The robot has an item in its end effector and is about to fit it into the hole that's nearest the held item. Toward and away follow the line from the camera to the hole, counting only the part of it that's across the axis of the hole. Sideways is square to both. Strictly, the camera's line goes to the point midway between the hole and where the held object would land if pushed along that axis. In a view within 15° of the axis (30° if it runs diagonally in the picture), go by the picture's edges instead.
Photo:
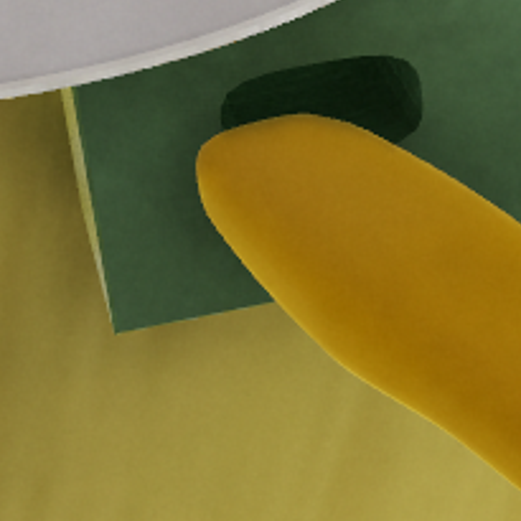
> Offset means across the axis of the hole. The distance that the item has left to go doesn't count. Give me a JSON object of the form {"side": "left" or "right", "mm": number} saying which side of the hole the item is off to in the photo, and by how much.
{"side": "left", "mm": 8.4}
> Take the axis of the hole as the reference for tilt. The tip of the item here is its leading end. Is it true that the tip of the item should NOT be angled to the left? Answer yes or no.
yes
